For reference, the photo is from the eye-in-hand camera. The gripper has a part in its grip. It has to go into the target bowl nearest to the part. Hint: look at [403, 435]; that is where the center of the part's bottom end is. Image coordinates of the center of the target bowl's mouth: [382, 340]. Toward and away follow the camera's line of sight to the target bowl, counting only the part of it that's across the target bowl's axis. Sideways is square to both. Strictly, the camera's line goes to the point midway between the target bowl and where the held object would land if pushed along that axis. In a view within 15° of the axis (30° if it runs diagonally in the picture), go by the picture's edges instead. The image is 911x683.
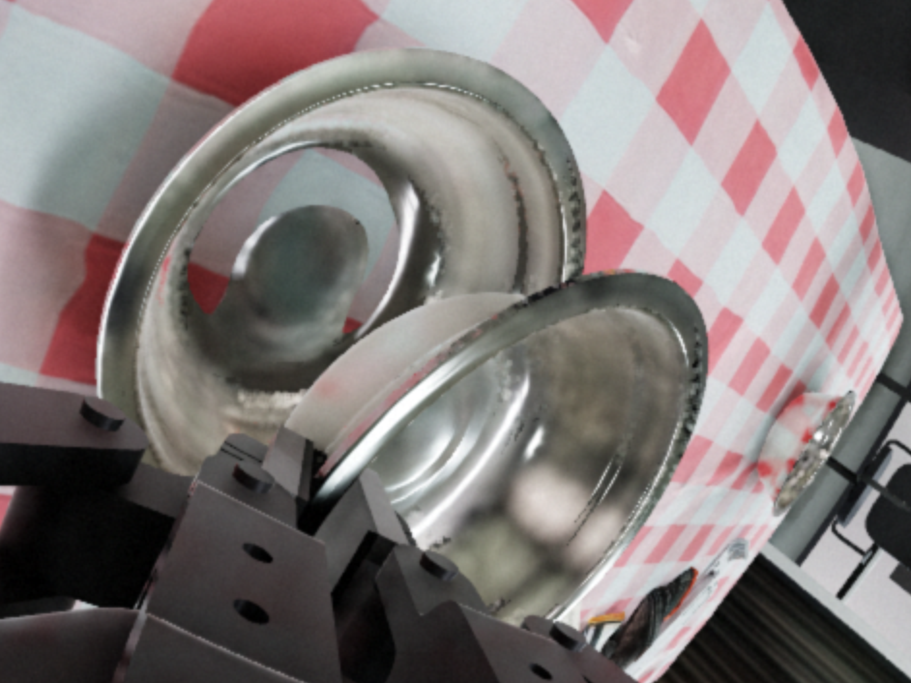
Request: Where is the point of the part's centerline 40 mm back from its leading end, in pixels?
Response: [502, 537]

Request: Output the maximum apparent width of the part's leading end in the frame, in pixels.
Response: 280 px

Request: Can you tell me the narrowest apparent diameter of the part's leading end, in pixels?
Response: 168 px

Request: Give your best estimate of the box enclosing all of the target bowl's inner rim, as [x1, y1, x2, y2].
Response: [128, 84, 566, 537]

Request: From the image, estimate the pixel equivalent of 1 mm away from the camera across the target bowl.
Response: 3.0

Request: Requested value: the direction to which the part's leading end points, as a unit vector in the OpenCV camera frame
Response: [-0.53, -0.50, 0.69]

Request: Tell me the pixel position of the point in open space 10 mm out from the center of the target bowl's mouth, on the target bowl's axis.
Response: [406, 362]

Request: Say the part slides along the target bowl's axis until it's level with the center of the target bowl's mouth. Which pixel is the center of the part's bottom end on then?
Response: [394, 426]

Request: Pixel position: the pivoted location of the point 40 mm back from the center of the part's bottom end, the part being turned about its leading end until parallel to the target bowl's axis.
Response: [502, 535]

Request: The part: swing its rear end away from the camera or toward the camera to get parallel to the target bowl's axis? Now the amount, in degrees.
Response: Toward, 1.2 degrees

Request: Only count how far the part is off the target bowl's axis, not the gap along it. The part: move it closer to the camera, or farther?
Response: Closer

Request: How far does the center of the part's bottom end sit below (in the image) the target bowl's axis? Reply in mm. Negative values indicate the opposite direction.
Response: 13

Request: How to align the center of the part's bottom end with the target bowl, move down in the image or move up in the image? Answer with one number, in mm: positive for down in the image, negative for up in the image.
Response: -13
